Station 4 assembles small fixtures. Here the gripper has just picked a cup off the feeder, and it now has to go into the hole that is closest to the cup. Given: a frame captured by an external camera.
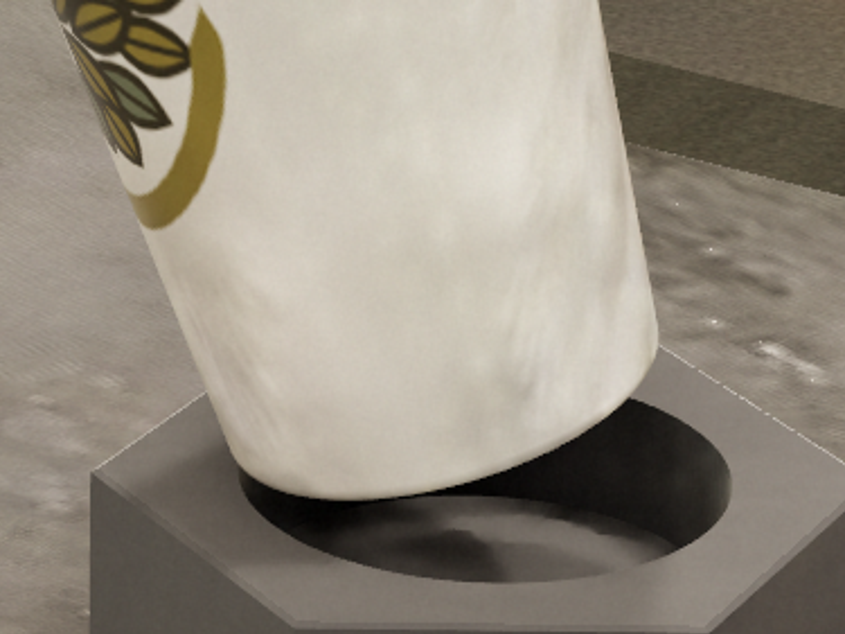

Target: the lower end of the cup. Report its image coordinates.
(447, 399)
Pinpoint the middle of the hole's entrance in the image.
(485, 473)
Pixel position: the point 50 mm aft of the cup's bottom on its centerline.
(358, 93)
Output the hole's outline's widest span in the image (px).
493 px
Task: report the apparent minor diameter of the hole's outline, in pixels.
209 px
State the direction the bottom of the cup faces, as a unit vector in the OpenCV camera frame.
[0.25, 0.87, 0.43]
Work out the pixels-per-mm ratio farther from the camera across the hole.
2.9
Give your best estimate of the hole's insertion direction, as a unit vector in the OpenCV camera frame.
[-0.04, 0.90, 0.43]
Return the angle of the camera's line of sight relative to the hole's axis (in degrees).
65 degrees
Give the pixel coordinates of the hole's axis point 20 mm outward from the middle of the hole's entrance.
(490, 350)
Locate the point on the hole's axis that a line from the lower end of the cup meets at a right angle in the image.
(488, 408)
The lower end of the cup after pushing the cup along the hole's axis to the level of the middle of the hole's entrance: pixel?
(445, 464)
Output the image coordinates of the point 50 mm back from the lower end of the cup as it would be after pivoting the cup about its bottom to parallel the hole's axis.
(459, 82)
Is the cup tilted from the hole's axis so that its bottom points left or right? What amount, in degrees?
right, 17 degrees
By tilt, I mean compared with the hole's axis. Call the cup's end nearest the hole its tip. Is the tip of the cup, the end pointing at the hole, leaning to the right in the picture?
Yes
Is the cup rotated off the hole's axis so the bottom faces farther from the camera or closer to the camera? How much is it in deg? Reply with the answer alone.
farther, 1 degree
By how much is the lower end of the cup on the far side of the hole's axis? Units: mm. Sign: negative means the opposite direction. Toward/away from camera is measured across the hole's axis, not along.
2.6
